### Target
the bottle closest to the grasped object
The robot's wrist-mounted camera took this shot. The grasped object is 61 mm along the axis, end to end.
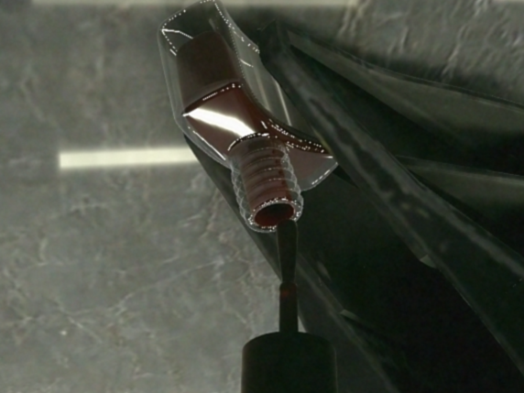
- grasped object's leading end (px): (286, 222)
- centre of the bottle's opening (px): (274, 215)
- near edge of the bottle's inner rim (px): (271, 204)
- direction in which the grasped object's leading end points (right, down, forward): [0.02, -0.76, 0.65]
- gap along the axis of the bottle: 2 mm
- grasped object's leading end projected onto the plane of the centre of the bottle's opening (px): (284, 212)
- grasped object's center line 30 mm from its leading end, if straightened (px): (329, 380)

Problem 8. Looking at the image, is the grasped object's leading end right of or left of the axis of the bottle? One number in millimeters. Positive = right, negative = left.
2

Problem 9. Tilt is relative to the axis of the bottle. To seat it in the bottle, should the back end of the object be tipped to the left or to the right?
right

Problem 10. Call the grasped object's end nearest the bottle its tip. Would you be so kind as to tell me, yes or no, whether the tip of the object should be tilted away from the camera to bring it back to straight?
No

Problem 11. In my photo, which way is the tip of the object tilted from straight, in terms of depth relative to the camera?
Away from the camera
